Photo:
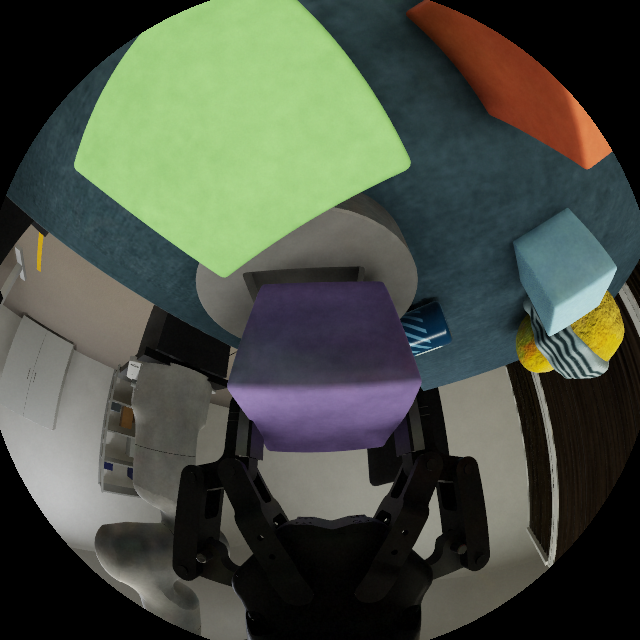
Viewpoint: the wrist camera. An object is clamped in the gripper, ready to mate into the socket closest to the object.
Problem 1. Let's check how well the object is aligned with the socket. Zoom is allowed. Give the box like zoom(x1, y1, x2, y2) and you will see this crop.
zoom(190, 230, 450, 490)
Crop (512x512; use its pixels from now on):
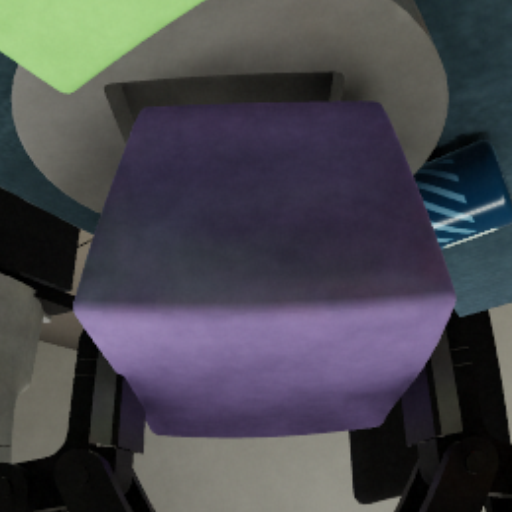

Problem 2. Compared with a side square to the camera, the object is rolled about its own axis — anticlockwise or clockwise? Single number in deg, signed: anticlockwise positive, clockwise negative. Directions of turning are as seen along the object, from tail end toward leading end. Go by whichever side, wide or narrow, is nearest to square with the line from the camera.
0

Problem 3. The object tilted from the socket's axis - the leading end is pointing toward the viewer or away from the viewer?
Away

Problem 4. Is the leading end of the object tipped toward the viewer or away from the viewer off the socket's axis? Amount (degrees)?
Away, 18°

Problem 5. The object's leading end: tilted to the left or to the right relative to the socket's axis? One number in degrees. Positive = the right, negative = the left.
2
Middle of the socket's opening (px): [230, 149]
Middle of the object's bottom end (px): [263, 192]
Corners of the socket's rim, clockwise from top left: [101, 84], [346, 71], [322, 196], [151, 203]
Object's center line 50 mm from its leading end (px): [267, 322]
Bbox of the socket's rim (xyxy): [101, 71, 346, 203]
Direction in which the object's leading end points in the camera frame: [-0.01, -0.64, 0.77]
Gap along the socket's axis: 18 mm
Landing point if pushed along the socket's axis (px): [260, 148]
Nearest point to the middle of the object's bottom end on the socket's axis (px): [230, 193]
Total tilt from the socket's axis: 18°
